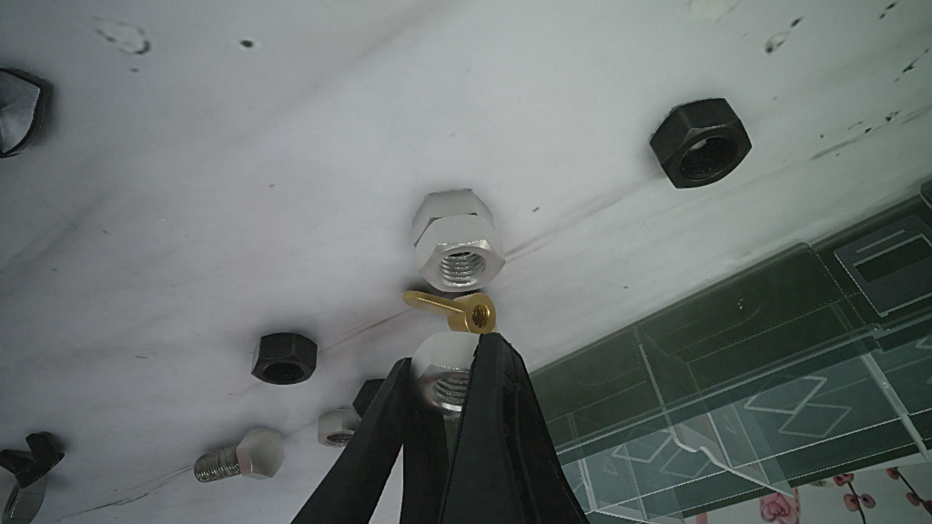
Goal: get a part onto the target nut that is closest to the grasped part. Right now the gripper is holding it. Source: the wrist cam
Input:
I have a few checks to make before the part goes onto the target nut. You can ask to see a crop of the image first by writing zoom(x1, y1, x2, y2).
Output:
zoom(310, 130, 590, 410)
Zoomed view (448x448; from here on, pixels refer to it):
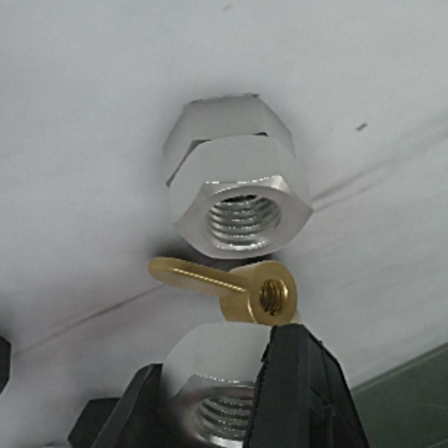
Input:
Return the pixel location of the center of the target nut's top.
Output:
(245, 224)
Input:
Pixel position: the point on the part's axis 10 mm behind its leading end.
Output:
(236, 413)
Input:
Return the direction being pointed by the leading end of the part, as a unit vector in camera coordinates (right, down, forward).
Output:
[0.06, -0.71, 0.70]
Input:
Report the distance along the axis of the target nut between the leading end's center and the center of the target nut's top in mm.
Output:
26.6 mm
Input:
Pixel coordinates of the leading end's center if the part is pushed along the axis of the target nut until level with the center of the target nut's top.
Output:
(224, 238)
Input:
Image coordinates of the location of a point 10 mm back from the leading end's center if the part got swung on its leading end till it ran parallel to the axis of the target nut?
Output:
(248, 416)
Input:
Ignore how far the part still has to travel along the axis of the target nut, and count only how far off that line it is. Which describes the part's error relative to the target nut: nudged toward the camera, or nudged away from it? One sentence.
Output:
It's nudged away from the camera.
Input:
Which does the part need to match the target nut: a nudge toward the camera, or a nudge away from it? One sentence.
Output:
It needs a nudge toward the camera.
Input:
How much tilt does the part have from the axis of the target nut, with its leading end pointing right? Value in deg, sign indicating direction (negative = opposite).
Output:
10
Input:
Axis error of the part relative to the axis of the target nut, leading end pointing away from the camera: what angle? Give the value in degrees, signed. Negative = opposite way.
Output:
7
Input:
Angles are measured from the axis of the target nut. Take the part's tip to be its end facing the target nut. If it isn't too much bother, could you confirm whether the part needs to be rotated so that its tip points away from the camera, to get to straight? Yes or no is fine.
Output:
No
